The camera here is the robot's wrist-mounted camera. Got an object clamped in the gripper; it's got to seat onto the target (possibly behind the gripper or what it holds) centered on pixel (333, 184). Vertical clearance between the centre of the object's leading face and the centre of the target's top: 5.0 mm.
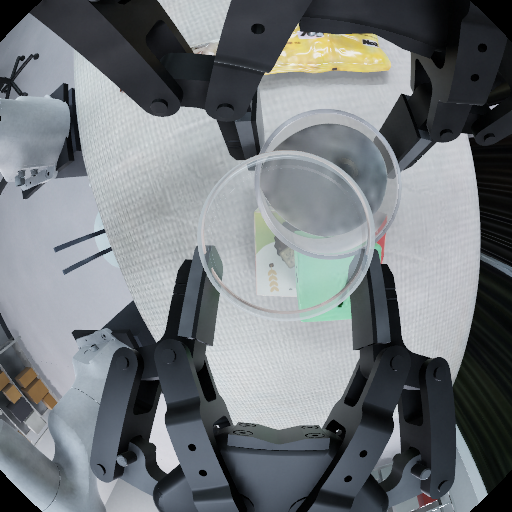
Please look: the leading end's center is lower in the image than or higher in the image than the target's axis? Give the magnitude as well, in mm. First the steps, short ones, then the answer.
Leading end at (286, 240), target at (333, 184)
Gap along the axis ≈ 5.0 mm
Pushed straight on, it lands at (286, 237)
Its miss has a component of 55.6 px down in the image
Scale that way ≈ 2.67 px/mm
Offset = 55.6 / 2.67 = 20.8 mm
Final answer: Lower, 20.8 mm
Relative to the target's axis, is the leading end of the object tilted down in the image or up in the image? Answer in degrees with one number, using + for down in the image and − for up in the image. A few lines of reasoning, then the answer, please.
Leading end at (286, 240)
10 mm back along its center line: (287, 250)
If it were straight, that would be at (287, 248)
The difference has a component of 2.3 px down in the image
At about 3.03 px/mm, that's 2.3 / 3.03 = 0.8 mm
Its rear end leans asin(0.8 / 10) = 5° that way, so its leading end points up in the image
Final answer: -5
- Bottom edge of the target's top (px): (328, 261)
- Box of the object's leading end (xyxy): [201, 150, 370, 312]
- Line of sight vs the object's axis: 19 degrees
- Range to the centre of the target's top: 8.7 cm
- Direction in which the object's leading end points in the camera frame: [0.09, -0.38, 0.92]
